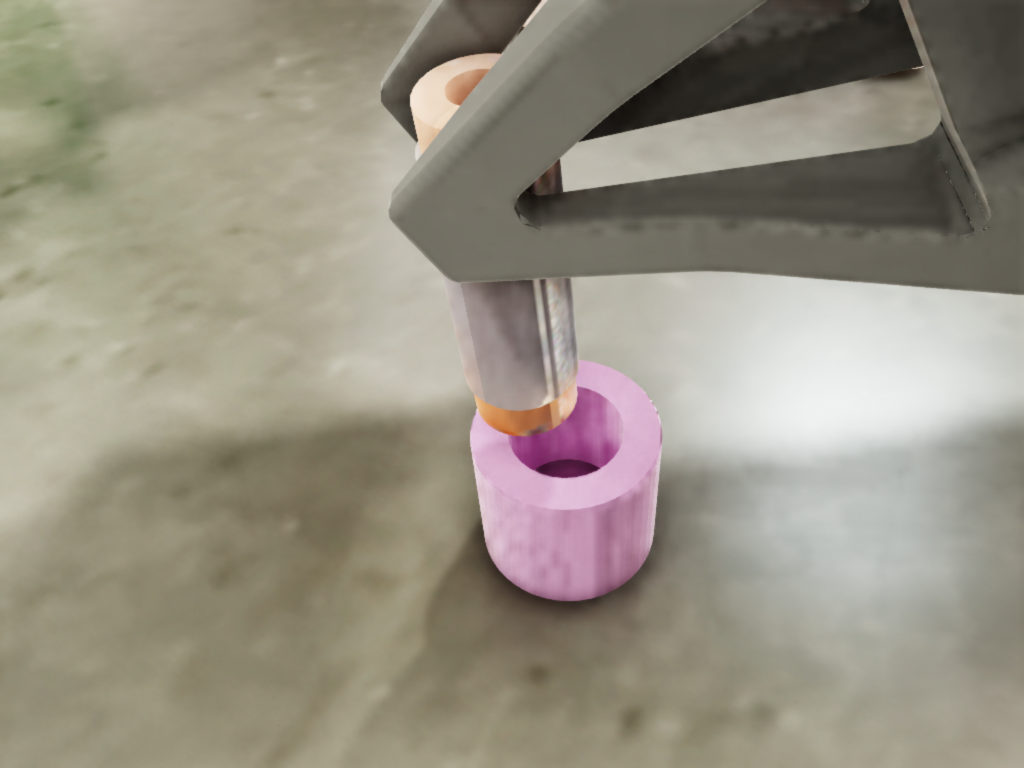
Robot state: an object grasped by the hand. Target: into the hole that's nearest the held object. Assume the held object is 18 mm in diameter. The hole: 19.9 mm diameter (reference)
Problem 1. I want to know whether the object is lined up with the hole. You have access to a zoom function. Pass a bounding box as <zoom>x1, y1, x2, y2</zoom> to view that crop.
<zoom>360, 260, 690, 590</zoom>
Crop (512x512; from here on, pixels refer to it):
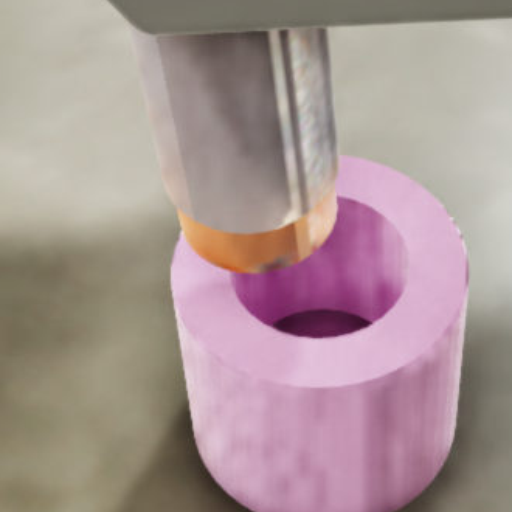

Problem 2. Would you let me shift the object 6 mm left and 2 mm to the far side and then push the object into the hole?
Not yet. That move goes the wrong way. Tilt the object's upper end 3° right, pivoting on its lower end. Shift the object 6 mm right and 2 mm to the far side. Then push it straight in.
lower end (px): [258, 214]
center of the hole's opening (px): [318, 263]
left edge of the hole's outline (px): [228, 268]
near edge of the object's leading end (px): [261, 276]
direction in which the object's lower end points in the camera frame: [0.11, 0.65, 0.75]
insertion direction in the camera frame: [0.06, 0.64, 0.76]

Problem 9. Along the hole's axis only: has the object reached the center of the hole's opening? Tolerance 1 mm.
no
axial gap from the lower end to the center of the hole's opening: 11 mm
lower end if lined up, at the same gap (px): [316, 199]
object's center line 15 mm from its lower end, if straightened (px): [251, 116]
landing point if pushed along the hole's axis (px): [263, 278]
